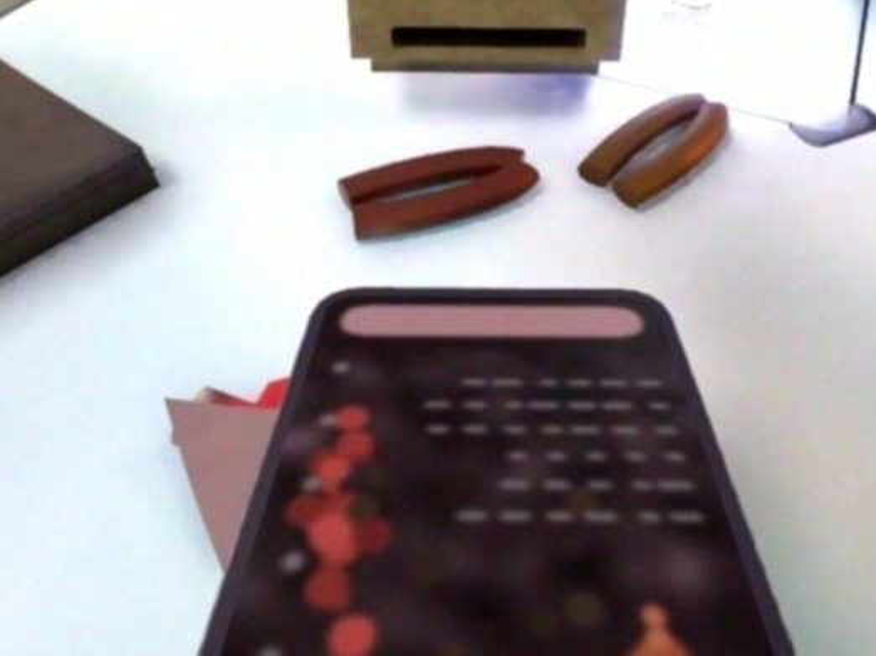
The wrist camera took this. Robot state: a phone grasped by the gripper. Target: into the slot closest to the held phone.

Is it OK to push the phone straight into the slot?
Not yet. Tilt the phone's back end 5° away from the camera, pivoting on its leading end. Then slide it straight in.
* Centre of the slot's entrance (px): [488, 39]
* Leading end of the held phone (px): [490, 299]
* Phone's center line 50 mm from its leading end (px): [493, 472]
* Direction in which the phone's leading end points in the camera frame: [0.00, -0.42, 0.91]
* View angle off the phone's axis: 34°
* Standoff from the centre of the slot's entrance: 163.7 mm
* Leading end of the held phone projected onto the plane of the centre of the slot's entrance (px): [488, 38]
